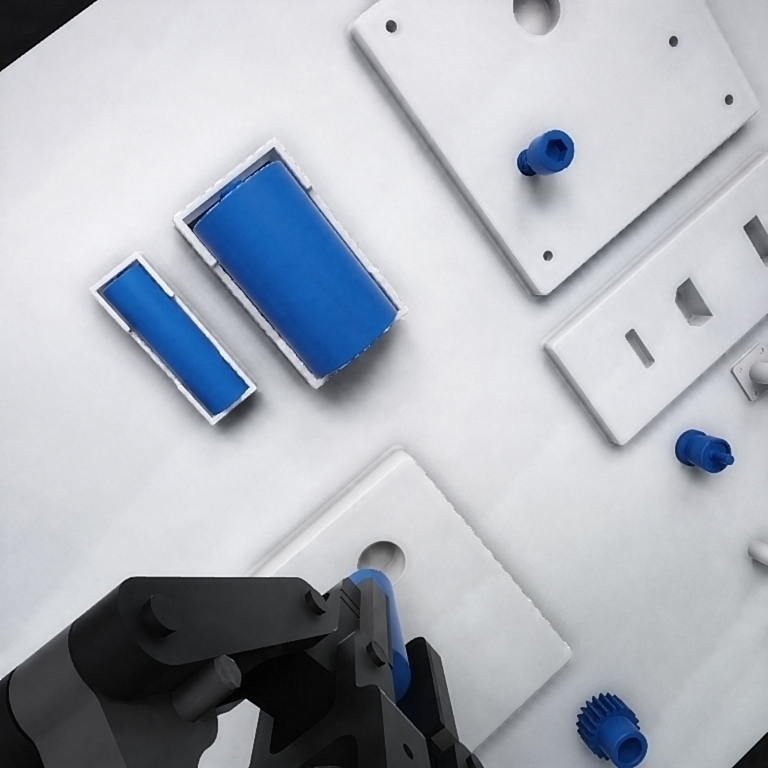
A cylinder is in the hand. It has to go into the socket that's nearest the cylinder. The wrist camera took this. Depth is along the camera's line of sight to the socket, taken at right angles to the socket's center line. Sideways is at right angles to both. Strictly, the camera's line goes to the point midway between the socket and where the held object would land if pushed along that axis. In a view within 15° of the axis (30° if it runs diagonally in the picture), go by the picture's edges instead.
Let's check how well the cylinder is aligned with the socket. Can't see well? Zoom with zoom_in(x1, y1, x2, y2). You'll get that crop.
zoom_in(290, 510, 480, 700)
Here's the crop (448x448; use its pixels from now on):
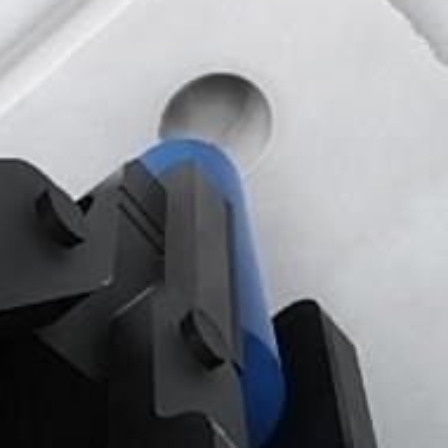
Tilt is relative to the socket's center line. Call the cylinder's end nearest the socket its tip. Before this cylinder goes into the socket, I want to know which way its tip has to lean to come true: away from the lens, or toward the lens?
Toward the lens
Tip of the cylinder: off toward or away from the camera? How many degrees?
Away, 6°
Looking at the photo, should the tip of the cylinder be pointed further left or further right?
It should be pointed further left.
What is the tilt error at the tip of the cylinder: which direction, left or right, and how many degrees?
Right, 8°
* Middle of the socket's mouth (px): (216, 129)
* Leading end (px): (182, 195)
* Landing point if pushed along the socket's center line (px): (152, 136)
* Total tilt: 10°
